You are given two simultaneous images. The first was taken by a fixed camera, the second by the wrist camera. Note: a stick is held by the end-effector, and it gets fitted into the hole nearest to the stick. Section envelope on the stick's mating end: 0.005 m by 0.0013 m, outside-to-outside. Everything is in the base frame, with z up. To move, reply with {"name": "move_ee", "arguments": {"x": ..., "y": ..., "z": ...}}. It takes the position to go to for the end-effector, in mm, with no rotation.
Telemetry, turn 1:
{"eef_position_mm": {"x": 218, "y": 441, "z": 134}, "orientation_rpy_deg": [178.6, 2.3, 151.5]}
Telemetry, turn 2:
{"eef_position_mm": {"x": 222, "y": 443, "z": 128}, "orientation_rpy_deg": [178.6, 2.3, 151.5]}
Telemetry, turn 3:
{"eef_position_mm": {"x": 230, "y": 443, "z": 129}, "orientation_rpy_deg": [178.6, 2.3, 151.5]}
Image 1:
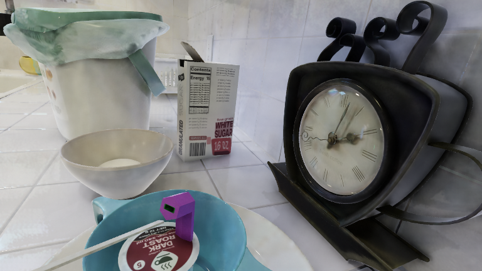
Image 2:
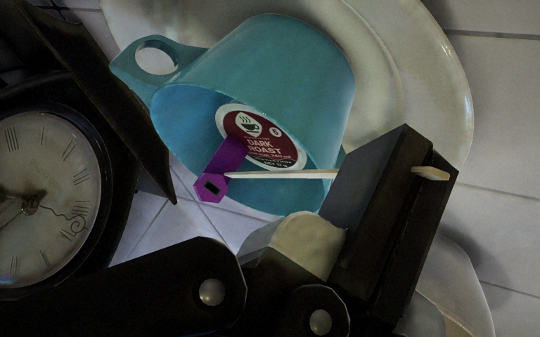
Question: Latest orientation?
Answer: [178.6, 2.3, 151.5]
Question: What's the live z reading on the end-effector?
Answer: 129 mm
